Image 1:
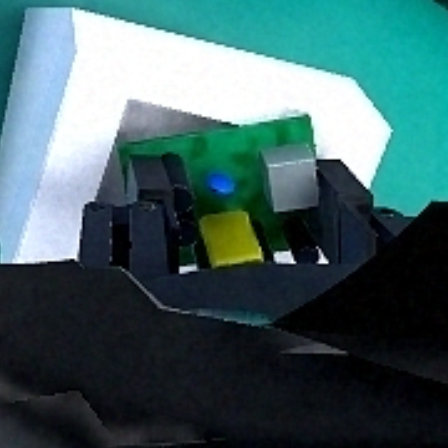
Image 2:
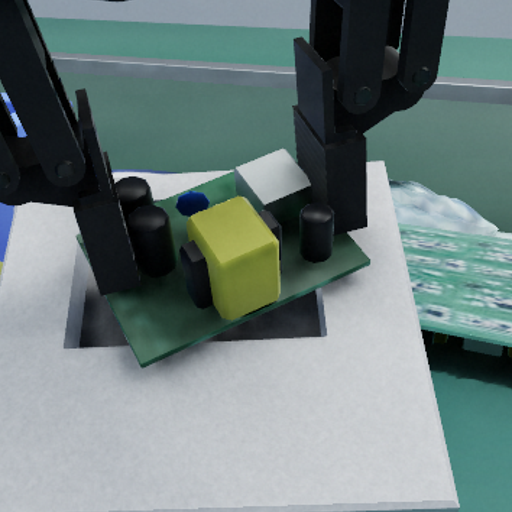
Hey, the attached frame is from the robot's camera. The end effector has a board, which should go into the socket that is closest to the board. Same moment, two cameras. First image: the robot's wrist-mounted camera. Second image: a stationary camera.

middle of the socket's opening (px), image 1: (200, 185)
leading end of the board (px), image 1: (222, 193)
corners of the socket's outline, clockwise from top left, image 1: (128, 97), (317, 144), (269, 269), (86, 225)
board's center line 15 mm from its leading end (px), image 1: (237, 235)
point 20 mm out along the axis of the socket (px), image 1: (219, 243)
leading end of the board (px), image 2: (217, 251)
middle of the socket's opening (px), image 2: (194, 264)
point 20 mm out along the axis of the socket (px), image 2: (184, 195)
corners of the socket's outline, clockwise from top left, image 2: (82, 204), (309, 190), (327, 336), (62, 349)
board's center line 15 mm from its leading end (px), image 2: (210, 198)
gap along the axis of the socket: 2.5 mm
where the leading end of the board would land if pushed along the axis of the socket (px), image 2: (218, 259)
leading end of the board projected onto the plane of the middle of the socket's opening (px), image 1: (220, 186)
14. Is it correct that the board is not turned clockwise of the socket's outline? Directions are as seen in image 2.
Yes
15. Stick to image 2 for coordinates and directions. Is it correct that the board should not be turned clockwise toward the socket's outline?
No
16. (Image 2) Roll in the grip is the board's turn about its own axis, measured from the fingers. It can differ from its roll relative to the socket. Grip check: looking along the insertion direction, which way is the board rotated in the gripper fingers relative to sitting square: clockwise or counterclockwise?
Counterclockwise
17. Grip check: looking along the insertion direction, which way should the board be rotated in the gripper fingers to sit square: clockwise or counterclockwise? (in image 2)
Clockwise
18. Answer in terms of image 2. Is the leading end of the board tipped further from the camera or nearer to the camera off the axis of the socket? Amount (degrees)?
nearer, 0.9°
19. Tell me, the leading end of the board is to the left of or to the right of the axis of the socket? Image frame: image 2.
right
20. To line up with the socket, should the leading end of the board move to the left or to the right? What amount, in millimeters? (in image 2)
left, 5.0 mm
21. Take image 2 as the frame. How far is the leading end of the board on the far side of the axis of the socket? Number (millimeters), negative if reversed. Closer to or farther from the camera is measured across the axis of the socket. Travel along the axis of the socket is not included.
0.5
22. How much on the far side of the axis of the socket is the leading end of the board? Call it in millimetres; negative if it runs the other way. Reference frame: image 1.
2.0
